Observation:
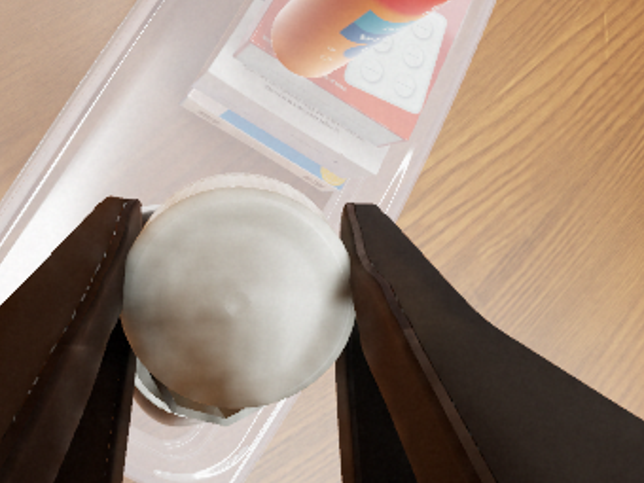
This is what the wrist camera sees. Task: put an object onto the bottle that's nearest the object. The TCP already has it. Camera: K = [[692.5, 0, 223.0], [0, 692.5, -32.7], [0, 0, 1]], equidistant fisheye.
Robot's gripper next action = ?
Swing the object's tail end 13° to the right and 8° toward the top of the picture, pivoting on its leading end. Shift the object 14.8 mm toward the bottom of the picture. Then push it straight on.
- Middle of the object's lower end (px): x=237, y=275
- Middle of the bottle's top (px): x=221, y=357
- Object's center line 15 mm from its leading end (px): x=237, y=303
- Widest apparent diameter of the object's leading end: 210 px
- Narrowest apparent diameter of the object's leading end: 197 px
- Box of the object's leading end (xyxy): [132, 173, 343, 371]
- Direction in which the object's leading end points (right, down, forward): [0.02, 0.21, 0.98]
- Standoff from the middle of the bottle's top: 13.1 mm
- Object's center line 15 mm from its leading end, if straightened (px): x=266, y=286
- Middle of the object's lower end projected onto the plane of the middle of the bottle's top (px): x=219, y=268
